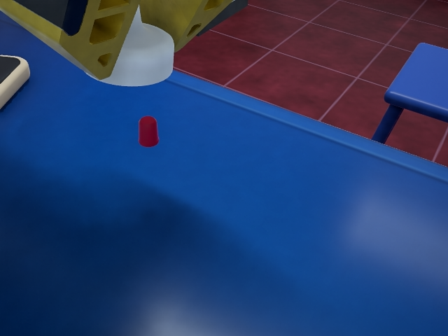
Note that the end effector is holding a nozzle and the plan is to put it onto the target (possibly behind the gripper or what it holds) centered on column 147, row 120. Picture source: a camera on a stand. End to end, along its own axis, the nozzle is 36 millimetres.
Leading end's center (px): (127, 66)
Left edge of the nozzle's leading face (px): (81, 64)
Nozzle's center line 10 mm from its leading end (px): (128, 39)
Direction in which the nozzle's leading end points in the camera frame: [-0.13, 0.81, 0.58]
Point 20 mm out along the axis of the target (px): (144, 75)
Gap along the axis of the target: 25 mm
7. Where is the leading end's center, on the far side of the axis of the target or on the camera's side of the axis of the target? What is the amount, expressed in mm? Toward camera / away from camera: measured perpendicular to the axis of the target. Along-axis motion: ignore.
Camera's side, 2 mm
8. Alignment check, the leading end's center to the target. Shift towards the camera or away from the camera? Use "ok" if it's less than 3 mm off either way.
ok
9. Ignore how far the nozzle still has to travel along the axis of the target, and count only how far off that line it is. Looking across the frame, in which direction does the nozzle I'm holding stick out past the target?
To the left.
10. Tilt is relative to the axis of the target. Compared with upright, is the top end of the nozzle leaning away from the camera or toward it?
away
